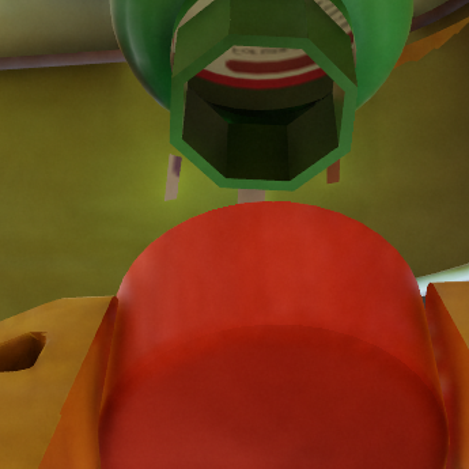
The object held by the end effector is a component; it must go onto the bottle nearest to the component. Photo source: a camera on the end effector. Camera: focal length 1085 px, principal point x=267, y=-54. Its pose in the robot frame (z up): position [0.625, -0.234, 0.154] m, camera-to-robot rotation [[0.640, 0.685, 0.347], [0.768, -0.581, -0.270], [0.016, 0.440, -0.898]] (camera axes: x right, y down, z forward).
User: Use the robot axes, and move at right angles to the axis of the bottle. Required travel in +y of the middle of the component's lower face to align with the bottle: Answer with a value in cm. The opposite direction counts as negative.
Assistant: 0.07
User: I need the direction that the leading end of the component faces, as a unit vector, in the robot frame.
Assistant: [0.01, -0.01, -1.00]
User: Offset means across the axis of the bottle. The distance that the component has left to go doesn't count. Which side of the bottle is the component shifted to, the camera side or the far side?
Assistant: The far side, 1.5 mm.
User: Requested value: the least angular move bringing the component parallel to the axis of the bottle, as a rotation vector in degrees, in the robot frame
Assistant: [1, 0, 0]
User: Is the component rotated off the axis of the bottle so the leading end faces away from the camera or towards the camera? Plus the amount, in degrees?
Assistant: 1 deg away
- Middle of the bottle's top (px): x=261, y=116
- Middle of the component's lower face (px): x=268, y=321
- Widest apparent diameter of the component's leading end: 309 px
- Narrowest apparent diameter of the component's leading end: 233 px
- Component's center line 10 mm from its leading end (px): x=271, y=414
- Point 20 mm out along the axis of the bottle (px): x=263, y=237
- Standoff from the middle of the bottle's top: 2.92 cm
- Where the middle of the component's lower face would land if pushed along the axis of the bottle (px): x=264, y=127
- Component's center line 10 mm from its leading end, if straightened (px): x=270, y=415
